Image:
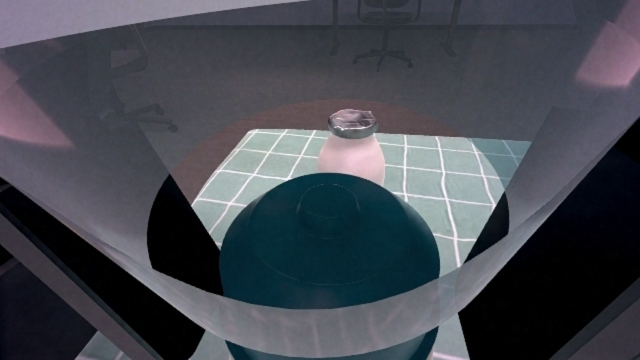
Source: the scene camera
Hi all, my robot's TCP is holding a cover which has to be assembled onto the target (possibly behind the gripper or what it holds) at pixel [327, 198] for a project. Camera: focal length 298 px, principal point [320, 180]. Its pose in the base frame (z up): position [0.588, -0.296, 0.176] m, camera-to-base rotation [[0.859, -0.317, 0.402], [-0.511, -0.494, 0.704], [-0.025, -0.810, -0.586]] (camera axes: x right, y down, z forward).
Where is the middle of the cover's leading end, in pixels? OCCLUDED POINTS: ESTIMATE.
[322, 175]
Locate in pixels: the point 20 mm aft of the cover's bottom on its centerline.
[306, 23]
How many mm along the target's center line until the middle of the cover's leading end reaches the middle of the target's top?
9.7 mm
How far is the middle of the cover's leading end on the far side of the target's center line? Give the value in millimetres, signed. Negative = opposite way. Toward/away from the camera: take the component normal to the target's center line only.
-6.4
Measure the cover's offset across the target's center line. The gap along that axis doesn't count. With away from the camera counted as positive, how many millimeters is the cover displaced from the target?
-6.4 mm
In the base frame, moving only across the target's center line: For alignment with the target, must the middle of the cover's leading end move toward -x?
No
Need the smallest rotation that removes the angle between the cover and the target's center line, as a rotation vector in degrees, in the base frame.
[-3, 5, 0]
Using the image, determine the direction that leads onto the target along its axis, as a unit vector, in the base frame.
[0.00, 0.00, -1.00]
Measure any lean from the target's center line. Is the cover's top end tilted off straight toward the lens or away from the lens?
Toward the lens, 5 degrees.
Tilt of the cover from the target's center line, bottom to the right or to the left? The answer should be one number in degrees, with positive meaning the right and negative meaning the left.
3
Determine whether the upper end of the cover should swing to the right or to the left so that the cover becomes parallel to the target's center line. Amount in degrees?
Right, 3 degrees
